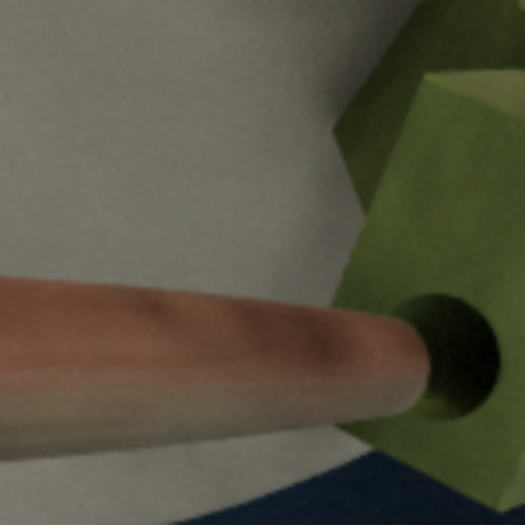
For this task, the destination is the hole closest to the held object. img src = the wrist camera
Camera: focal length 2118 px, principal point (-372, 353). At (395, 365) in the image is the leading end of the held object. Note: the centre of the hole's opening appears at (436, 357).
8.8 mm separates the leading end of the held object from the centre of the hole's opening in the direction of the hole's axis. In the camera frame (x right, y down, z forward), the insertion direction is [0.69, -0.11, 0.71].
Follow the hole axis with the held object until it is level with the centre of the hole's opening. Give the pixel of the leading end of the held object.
(435, 355)
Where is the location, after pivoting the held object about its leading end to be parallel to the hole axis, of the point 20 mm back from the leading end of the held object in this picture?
(296, 392)
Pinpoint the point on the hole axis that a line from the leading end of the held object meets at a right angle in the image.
(396, 368)
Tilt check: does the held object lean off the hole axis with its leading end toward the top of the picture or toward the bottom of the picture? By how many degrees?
9 degrees down
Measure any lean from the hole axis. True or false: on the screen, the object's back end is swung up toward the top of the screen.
True
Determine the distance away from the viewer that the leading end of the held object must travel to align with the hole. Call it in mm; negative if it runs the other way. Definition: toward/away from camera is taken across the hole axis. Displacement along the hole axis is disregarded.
0
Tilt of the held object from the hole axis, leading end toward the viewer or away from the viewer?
Toward
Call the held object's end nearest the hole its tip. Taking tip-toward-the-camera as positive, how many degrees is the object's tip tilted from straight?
9 degrees
